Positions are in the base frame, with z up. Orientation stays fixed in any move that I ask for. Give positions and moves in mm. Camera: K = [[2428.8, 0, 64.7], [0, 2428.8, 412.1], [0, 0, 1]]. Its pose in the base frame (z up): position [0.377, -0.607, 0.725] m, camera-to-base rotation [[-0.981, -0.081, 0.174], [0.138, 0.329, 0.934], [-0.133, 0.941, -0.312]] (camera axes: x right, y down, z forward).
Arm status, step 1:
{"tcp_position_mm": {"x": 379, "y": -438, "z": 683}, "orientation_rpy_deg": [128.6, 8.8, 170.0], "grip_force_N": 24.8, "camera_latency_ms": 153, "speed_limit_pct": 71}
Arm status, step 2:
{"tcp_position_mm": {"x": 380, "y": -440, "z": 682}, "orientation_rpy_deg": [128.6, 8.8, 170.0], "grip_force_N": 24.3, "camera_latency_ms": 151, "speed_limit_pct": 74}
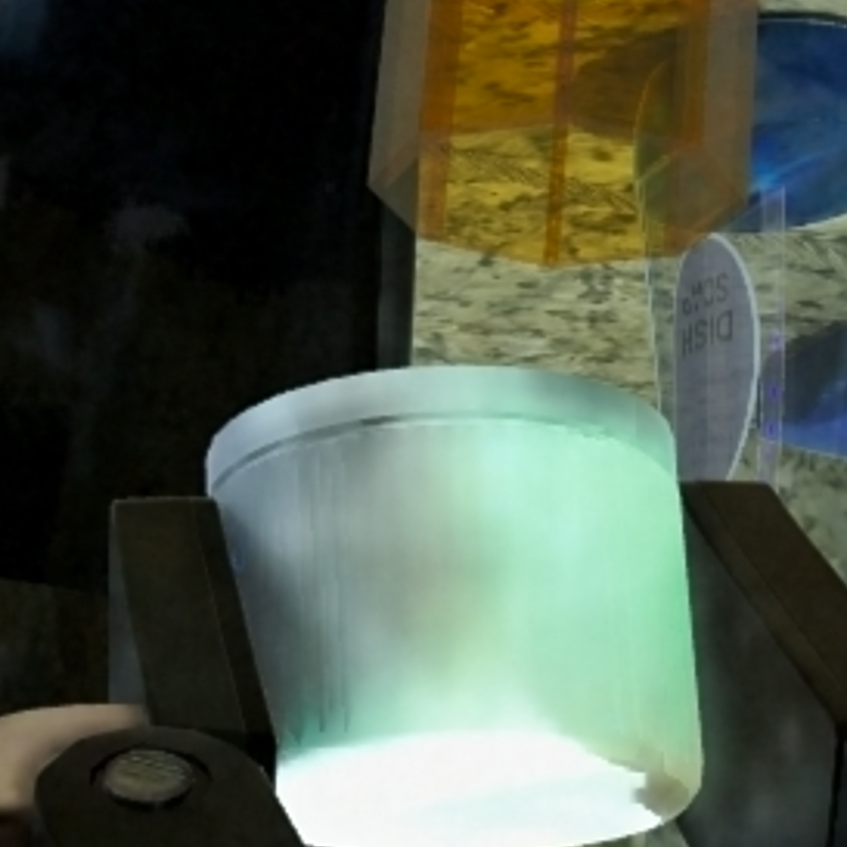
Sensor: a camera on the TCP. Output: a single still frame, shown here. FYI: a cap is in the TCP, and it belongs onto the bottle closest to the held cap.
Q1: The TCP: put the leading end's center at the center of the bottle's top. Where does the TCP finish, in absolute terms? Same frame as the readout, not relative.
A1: {"x": 373, "y": -437, "z": 661}

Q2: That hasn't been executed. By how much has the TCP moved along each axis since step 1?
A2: {"x": 1, "y": -2, "z": -1}

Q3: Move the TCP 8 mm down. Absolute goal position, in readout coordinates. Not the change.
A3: {"x": 380, "y": -440, "z": 674}
